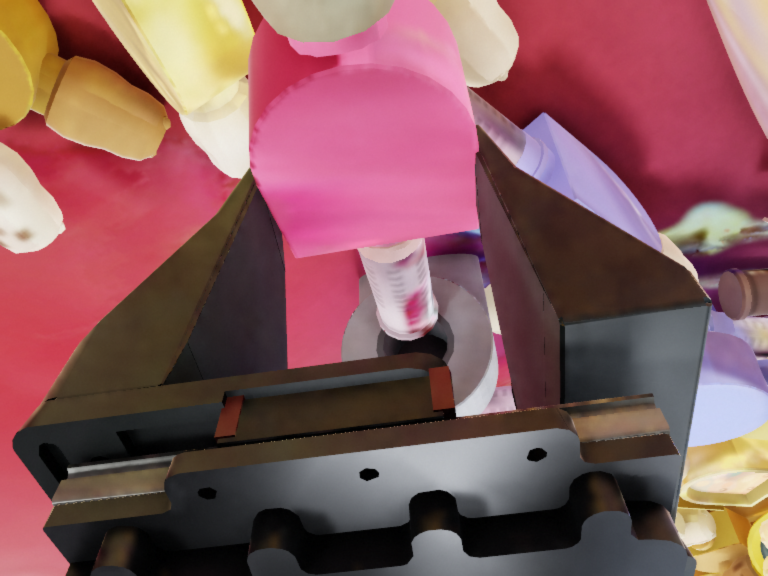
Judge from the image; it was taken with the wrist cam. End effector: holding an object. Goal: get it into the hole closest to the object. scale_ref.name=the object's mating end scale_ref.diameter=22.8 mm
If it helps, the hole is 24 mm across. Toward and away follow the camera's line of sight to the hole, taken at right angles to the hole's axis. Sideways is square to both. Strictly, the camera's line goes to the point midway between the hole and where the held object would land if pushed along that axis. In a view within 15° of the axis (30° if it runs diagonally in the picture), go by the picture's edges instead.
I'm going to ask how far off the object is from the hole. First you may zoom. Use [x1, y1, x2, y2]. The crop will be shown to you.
[240, 140, 520, 420]
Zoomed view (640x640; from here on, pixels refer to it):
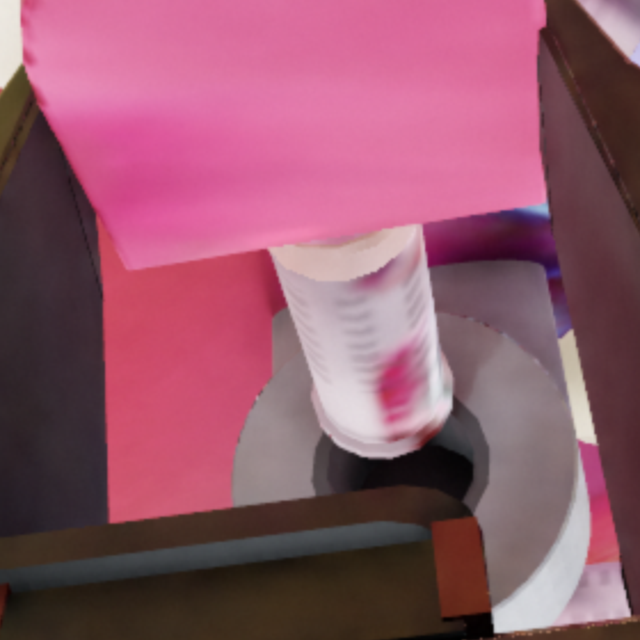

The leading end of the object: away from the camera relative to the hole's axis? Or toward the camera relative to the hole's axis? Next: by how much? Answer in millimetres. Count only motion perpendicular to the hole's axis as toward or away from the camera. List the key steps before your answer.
Leading end at (383, 395), hole at (399, 465)
Gap along the axis ≈ 2.1 mm
Pushed straight in, it lands at (386, 400)
Its miss has a component of 64.5 px away from the camera
Scale that way ≈ 5.57 px/mm
Offset = 64.5 / 5.57 = 11.6 mm
So: away, 11.6 mm
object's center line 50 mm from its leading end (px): (346, 242)
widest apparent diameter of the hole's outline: 151 px
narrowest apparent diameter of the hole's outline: 137 px
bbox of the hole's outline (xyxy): [327, 397, 473, 537]
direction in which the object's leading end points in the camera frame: [0.13, 0.44, 0.89]
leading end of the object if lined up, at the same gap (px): (397, 461)
